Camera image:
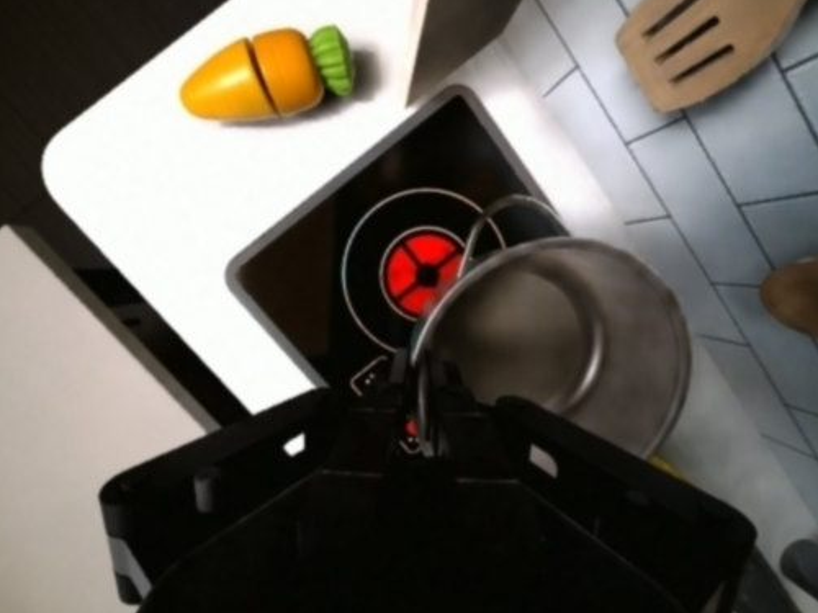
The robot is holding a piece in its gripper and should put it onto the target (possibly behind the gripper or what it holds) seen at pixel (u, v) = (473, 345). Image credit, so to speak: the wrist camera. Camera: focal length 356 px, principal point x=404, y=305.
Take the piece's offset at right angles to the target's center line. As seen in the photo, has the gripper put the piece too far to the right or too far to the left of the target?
It has put it too far to the right.
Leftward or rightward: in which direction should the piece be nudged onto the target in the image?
Leftward
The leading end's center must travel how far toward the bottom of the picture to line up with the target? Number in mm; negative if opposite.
7.1
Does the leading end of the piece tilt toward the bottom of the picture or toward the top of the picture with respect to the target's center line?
up
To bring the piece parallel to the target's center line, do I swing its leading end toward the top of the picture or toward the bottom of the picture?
down
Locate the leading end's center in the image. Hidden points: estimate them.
x=506, y=347
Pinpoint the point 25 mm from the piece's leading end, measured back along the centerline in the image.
x=526, y=363
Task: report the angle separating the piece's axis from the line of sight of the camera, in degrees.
28
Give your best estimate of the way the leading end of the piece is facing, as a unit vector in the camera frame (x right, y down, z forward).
[-0.09, -0.19, 0.98]
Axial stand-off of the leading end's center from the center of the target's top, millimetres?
Hard to tell at this size: roughly 30 to 55 mm. A closer look would settle it.
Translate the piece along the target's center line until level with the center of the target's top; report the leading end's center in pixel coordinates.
x=484, y=334
